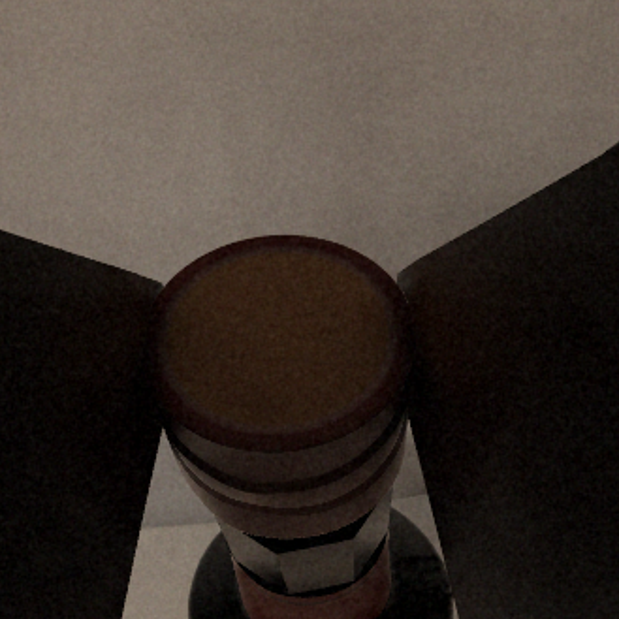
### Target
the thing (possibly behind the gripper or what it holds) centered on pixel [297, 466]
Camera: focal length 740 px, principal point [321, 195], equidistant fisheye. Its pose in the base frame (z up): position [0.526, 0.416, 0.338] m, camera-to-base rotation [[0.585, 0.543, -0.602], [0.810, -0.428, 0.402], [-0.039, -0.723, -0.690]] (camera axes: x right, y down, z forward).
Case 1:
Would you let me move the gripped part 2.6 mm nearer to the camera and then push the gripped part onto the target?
No. Tilt the gripped part's tail end 3 degrees nearer to the camera, pivoting on its leading end. Then make that move, and slide it straight on.

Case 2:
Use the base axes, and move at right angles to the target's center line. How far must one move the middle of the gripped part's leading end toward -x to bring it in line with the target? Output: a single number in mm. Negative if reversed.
-2.4

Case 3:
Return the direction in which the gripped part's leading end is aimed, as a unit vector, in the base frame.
[0.04, -0.03, -1.00]

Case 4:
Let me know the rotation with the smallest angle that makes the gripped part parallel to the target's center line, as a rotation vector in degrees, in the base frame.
[2, 2, 0]

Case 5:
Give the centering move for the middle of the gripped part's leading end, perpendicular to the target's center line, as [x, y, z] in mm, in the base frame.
[2.4, -0.9, 0.0]

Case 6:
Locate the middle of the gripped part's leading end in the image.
[290, 438]

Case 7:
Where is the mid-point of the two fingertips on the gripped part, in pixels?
[273, 309]

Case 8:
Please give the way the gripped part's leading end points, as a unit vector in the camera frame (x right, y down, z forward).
[0.04, 0.76, 0.65]

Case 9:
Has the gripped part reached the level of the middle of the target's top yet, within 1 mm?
No

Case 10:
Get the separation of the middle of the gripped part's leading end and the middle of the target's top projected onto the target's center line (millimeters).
3.7

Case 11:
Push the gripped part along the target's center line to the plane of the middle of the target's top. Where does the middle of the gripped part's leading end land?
[292, 450]
